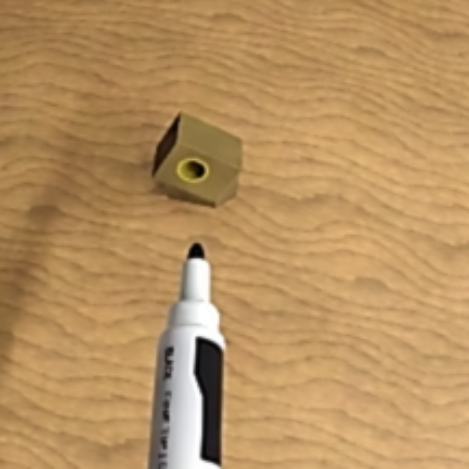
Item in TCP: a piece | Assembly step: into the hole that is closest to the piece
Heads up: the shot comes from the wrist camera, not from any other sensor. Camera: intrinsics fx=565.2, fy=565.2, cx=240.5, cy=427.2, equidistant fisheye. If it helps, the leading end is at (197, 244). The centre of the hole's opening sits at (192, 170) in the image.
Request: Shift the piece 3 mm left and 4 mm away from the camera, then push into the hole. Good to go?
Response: Yes. It's already straight, so go ahead.
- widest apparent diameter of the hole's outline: 26 px
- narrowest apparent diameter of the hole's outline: 19 px
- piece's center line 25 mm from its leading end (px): (191, 329)
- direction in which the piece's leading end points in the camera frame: [0.01, -0.93, 0.37]
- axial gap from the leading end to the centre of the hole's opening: 31 mm
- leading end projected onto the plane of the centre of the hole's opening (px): (202, 161)
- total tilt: 0°
